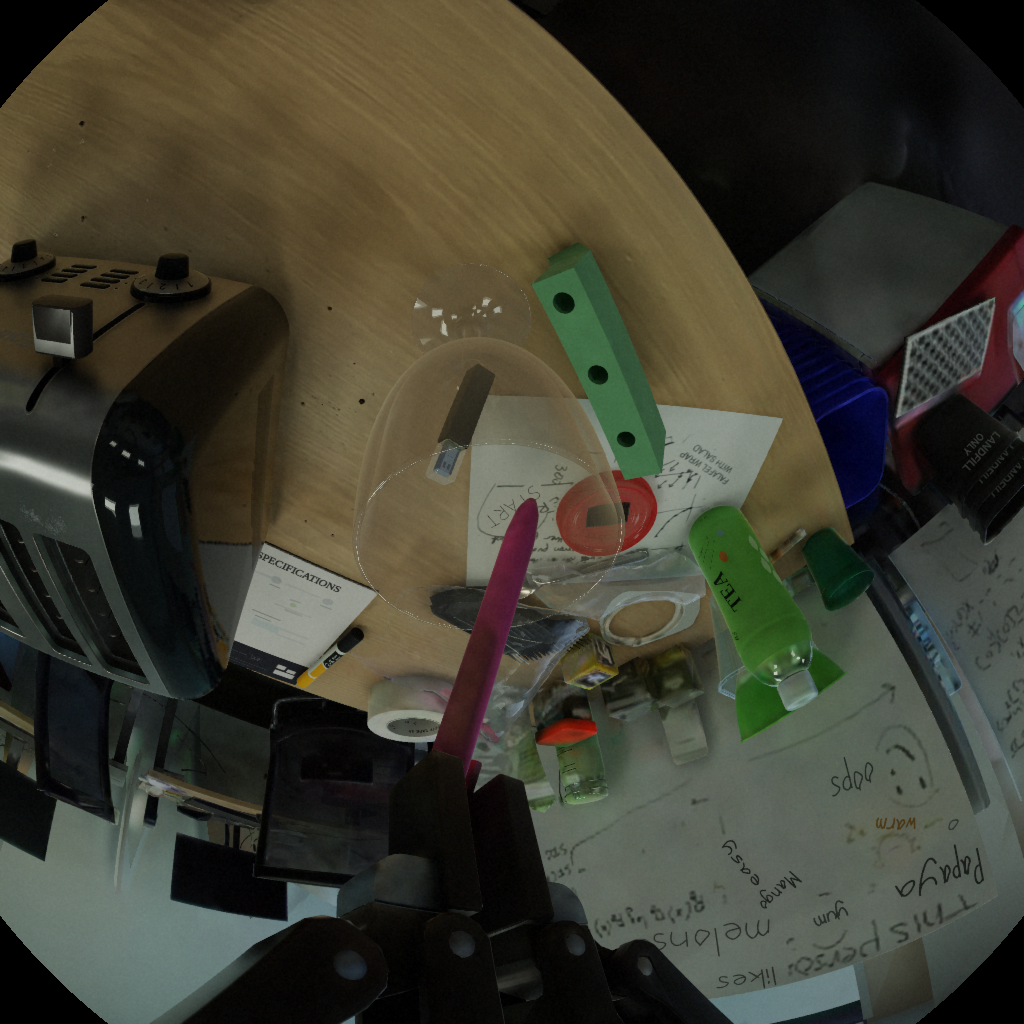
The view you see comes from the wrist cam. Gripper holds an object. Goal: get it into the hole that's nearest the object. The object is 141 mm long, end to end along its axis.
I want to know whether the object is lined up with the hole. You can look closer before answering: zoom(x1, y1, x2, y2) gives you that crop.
zoom(320, 220, 670, 570)
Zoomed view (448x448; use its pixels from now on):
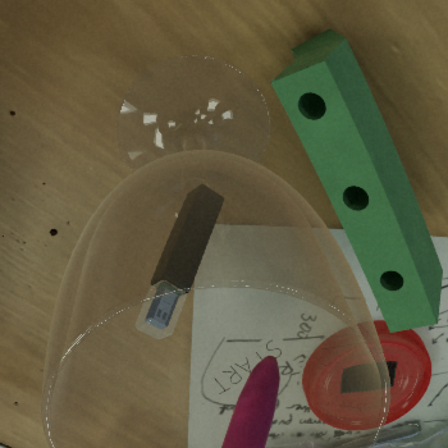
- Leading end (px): (271, 357)
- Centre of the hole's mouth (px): (355, 198)
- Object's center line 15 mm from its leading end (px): (258, 399)
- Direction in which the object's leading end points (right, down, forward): [0.25, -0.73, 0.64]
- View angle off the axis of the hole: 28.1°
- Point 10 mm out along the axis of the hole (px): (351, 209)
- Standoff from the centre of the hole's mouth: 0.1120 m
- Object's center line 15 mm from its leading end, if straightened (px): (254, 397)
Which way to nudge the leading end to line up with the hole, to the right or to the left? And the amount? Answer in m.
0.0060 m right
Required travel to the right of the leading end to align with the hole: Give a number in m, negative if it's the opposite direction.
0.0060
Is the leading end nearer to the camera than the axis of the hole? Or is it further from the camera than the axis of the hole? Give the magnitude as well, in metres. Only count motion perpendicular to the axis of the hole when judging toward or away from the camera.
0.0066 m nearer
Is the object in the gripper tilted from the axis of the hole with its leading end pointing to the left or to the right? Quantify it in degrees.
4.6° left
